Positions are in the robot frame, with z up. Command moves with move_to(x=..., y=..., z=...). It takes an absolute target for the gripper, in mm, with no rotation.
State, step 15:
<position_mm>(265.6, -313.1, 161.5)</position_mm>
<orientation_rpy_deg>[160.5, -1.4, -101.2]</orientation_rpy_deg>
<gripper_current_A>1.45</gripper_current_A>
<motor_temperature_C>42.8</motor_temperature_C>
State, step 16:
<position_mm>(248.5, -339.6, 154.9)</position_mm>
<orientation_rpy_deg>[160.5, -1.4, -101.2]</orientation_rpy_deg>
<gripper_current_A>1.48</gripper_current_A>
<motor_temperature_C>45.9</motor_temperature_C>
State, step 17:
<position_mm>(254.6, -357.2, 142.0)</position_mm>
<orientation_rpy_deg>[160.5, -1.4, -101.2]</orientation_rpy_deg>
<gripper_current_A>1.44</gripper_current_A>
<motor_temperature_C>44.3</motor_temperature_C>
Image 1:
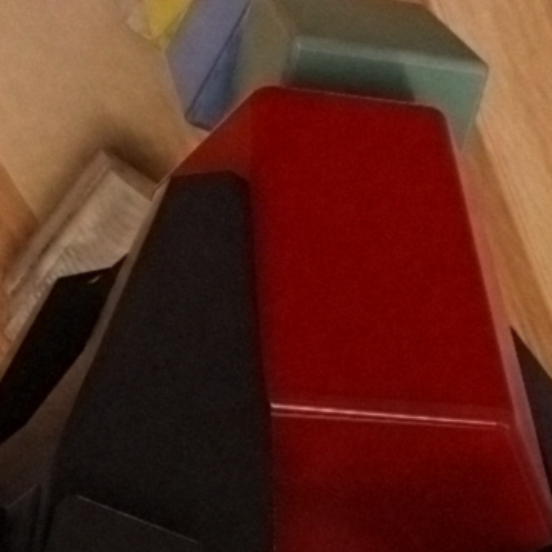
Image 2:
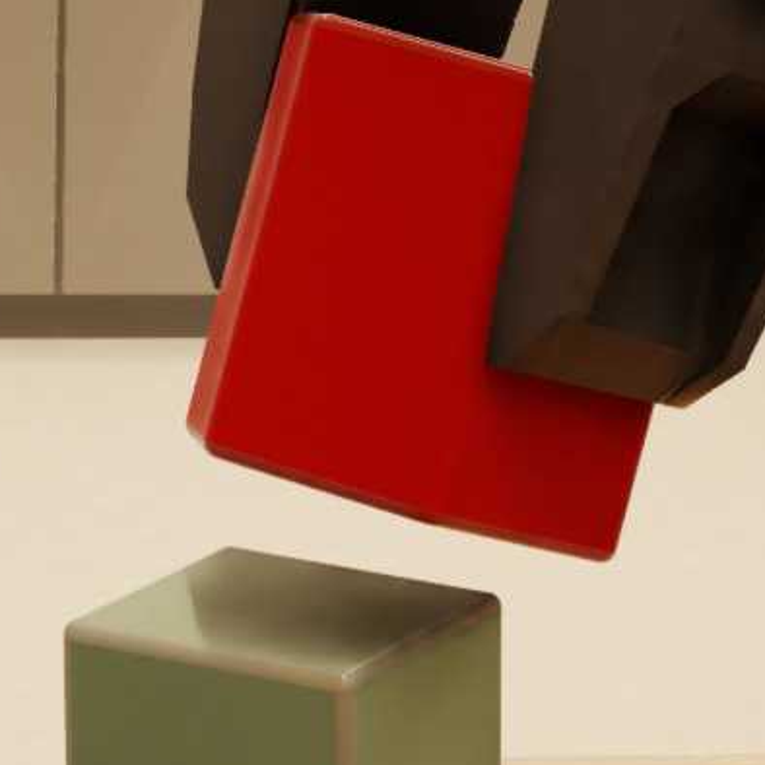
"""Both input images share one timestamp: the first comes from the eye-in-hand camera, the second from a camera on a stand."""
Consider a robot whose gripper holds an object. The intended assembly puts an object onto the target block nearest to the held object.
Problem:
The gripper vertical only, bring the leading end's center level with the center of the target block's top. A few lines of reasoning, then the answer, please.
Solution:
Now at (254.6, -357.2, 142.0)
Move by (0.0, 0.0, -10.3)
x: 254.6 + 0.0 = 254.6
y: -357.2 + 0.0 = -357.2
z: 142.0 - 10.3 = 131.7
Answer: move_to(x=254.6, y=-357.2, z=131.7)
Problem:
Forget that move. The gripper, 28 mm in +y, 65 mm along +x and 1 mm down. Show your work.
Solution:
Now at (254.6, -357.2, 142.0)
Move by (65.0, 28.0, -1.0)
x: 254.6 + 65.0 = 319.6
y: -357.2 + 28.0 = -329.2
z: 142.0 - 1.0 = 141.0
Answer: move_to(x=319.6, y=-329.2, z=141.0)
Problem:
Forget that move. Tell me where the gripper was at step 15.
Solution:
(265.6, -313.1, 161.5)
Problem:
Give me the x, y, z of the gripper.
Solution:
(254.6, -357.2, 142.0)
